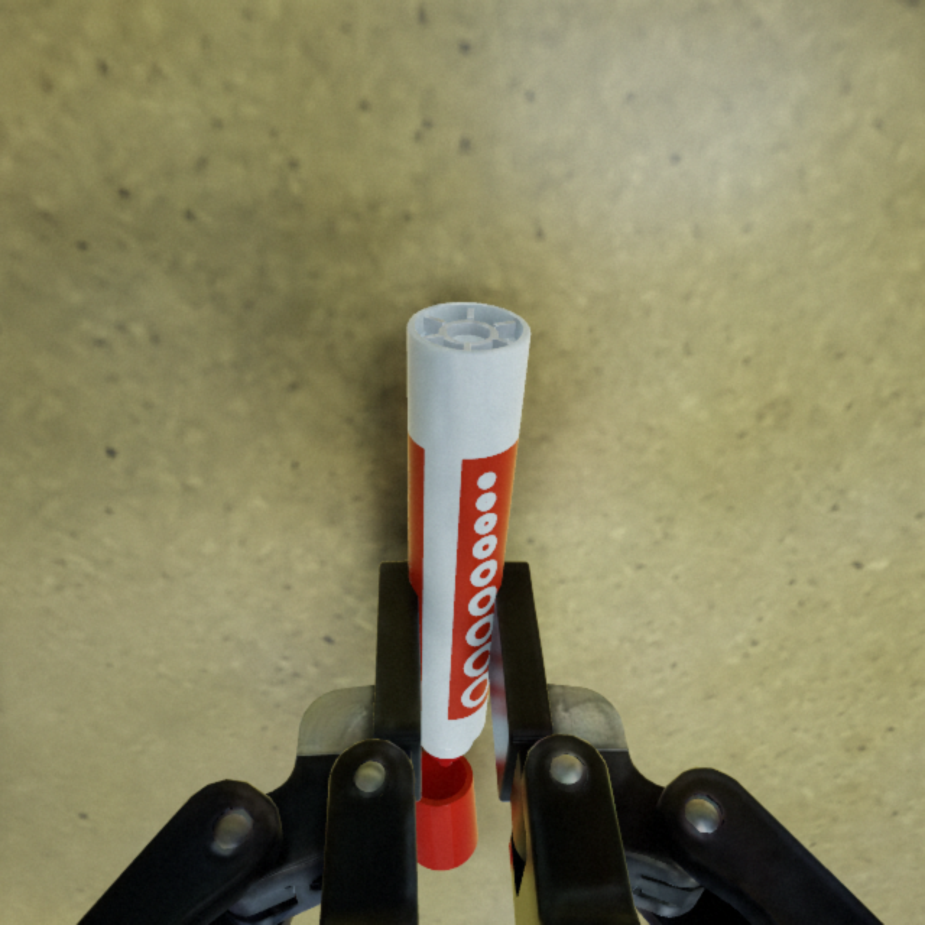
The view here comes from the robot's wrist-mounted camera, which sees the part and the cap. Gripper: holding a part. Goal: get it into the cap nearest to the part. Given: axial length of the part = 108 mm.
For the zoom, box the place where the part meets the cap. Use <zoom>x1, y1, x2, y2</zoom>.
<zoom>270, 640, 540, 910</zoom>
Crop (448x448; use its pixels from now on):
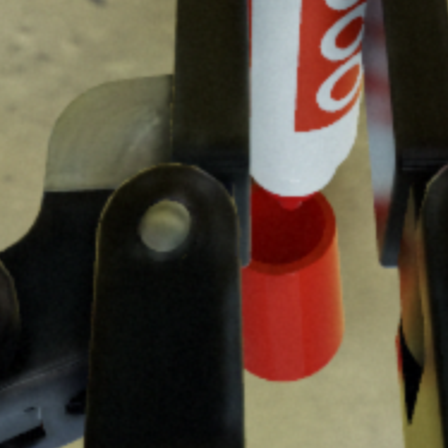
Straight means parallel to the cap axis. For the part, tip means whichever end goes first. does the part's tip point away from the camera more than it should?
yes
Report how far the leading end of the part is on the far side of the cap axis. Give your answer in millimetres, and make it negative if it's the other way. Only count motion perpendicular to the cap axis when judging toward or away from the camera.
-3
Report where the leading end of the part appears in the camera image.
[289, 199]
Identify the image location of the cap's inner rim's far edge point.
[276, 185]
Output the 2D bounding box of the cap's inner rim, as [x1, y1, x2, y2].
[233, 186, 325, 264]
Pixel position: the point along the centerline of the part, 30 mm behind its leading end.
[297, 57]
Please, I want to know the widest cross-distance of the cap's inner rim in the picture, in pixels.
93 px
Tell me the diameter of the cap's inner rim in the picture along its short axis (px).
78 px
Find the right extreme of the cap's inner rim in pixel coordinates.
[325, 220]
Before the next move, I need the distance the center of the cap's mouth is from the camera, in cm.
19.1 cm
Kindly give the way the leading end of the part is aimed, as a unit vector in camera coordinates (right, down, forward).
[-0.05, 0.82, 0.57]
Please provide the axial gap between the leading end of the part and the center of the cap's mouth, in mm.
9 mm
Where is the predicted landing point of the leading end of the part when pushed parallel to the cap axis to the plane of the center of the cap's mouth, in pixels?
[292, 240]
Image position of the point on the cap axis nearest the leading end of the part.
[276, 183]
